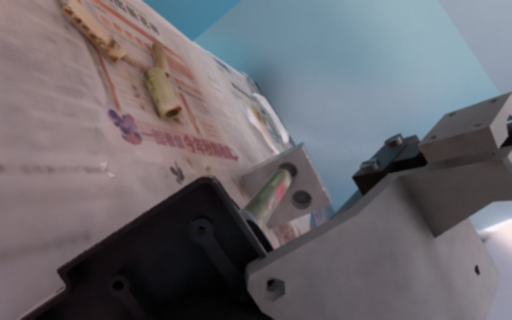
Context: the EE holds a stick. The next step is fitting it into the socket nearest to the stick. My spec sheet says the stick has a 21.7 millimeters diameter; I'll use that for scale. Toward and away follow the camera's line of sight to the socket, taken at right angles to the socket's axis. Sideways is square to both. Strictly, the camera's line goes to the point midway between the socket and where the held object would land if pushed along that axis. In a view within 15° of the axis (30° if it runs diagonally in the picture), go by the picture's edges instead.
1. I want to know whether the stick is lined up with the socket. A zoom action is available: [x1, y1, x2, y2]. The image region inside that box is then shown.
[230, 140, 330, 240]
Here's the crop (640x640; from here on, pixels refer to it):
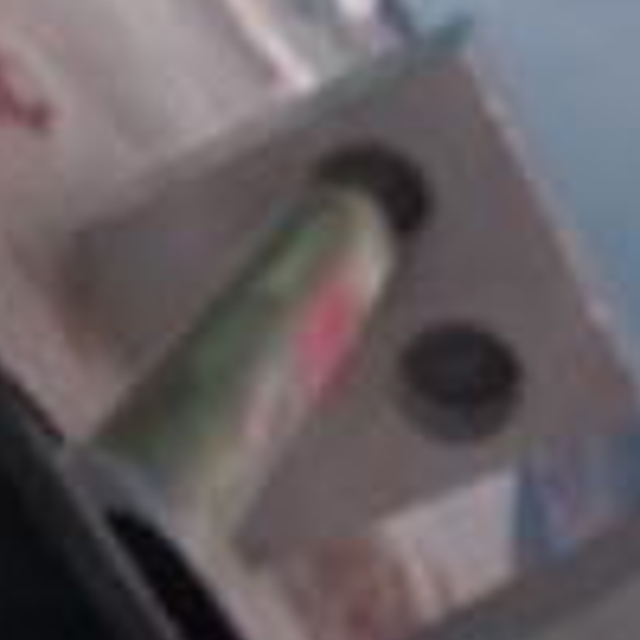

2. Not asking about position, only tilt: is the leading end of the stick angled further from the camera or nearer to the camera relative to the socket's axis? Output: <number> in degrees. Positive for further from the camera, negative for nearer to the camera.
-8

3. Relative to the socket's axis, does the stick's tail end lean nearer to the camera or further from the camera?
further

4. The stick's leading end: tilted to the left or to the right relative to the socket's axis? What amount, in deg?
5° right

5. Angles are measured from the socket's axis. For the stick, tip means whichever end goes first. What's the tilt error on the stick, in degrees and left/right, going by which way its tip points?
5° right

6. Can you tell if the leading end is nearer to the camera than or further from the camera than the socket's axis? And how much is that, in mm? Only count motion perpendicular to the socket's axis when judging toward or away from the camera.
3.9 mm further
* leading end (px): (332, 242)
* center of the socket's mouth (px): (363, 205)
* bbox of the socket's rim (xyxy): [298, 141, 430, 269]
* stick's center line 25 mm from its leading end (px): (293, 297)
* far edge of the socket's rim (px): (338, 264)
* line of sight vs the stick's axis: 25°

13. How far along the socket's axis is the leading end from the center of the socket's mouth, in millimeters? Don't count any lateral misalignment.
Hard to tell at this size: roughly 0 to 26 mm. A closer look would help.
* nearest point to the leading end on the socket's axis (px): (354, 228)
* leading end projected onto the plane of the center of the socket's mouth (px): (343, 219)
